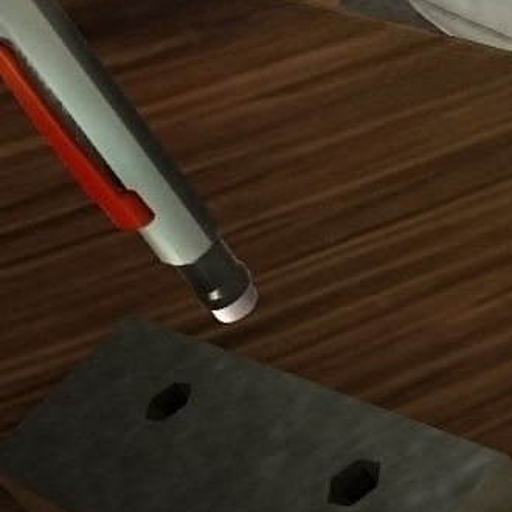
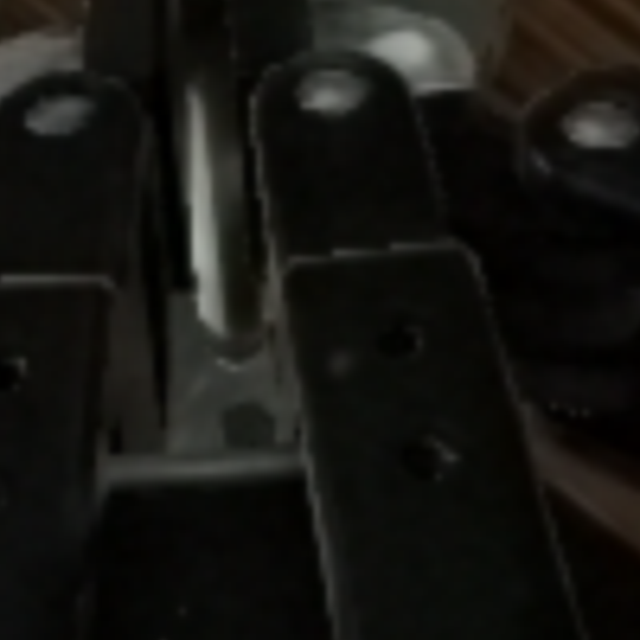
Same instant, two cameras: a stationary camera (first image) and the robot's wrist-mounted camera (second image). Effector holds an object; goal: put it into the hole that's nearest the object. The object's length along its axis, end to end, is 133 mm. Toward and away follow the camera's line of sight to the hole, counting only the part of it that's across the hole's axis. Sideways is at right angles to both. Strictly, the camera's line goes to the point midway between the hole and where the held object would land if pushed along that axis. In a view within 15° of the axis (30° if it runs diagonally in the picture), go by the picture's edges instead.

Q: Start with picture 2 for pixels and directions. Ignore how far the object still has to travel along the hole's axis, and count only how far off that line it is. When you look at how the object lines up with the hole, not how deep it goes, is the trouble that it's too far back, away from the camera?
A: No
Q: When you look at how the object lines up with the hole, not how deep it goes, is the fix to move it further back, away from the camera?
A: Yes
